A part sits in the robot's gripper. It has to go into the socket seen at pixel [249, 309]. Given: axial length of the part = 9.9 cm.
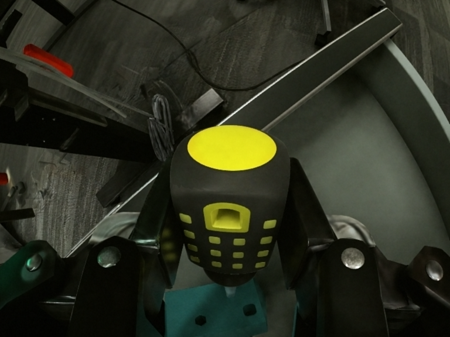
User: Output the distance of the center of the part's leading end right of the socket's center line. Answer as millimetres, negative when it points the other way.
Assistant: -7.7
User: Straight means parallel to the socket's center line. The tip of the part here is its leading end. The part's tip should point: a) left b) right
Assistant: b
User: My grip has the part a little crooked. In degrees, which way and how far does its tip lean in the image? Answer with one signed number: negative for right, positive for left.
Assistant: 8°
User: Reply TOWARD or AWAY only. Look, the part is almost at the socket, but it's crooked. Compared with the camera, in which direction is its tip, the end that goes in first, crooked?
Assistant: AWAY
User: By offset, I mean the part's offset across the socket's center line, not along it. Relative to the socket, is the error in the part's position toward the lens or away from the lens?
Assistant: Away from the lens
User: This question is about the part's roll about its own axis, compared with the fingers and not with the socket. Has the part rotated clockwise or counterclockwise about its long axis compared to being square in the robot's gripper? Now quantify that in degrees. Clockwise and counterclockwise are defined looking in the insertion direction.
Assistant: Can't tell exactly from this view: somewhere between 6° clockwise and 24° counterclockwise. A closer look or another angle would help.
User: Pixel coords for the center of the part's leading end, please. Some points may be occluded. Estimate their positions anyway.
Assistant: [230, 296]
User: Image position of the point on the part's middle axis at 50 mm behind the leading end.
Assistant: [230, 250]
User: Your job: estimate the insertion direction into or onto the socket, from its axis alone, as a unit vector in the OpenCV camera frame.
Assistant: [0.19, 0.84, 0.50]
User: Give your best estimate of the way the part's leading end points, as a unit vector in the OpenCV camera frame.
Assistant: [0.01, 0.80, 0.60]
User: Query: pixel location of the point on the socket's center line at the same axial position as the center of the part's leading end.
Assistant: [247, 301]
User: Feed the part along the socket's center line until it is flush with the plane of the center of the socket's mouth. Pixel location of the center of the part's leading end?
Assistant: [233, 304]
